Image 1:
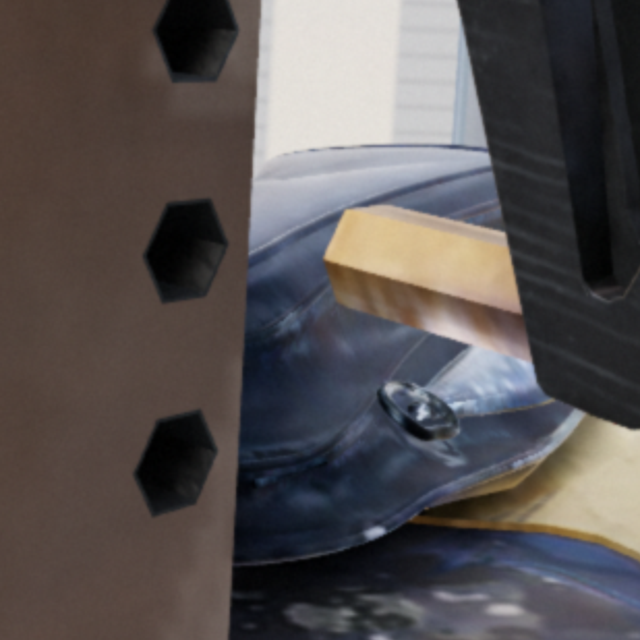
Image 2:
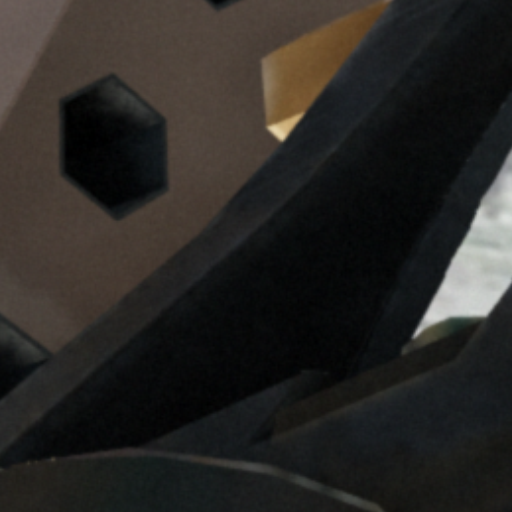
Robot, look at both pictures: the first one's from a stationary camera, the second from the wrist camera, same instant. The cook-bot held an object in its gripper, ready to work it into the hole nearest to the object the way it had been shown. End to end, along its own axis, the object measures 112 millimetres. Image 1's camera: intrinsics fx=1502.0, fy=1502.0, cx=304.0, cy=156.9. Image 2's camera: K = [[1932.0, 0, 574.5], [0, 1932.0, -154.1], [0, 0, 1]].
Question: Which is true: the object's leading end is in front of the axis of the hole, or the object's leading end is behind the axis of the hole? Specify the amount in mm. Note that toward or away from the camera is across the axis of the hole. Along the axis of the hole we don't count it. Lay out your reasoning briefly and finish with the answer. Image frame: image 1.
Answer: Image 1: leading end at [352, 251], hole at [186, 250]
Image 2: leading end at [300, 106], hole at [114, 146]
Let g be the gap along the axis, d the offset away from image 1's camera, and s the offset downward in image 1
s ≈ -3.8 mm
In image 1 it looks 16.2 mm out along the axis: 0.7 g + 0.71 d + 0.01 s = 16.2
In image 2 it looks 2.6 mm across the axis (down is positive): -0.94 d - 0.35 s = 2.6
Solving: g = 24.6 mm, d = -1.4 mm
So: in front, 1.4 mm
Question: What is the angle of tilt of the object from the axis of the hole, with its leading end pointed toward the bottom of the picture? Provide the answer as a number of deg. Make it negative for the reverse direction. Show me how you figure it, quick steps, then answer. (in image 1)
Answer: Leading end at [352, 251]
10 mm back along its center line: [431, 272]
If it were straight, that would be at [432, 268]
The difference has a component of 3.5 px toward the bottom of the picture
At about 10.46 px/mm, that's 3.5 / 10.46 = 0.3 mm
Its back end leans asin(0.3 / 10) = 2° that way, so its leading end points toward the top of the picture
So: -2
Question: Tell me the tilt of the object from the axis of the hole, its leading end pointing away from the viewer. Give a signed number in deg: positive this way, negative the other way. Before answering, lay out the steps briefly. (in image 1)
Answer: If it were straight, the object would be seen about 51° from end-on
It's seen about 51° from end-on
Its back end leans 51 - 51 = 0°
So: 0
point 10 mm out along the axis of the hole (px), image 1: [250, 265]
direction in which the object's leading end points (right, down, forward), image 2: [-0.77, 0.37, 0.52]
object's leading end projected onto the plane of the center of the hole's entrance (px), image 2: [100, 185]
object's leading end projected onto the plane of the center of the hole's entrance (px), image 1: [185, 215]
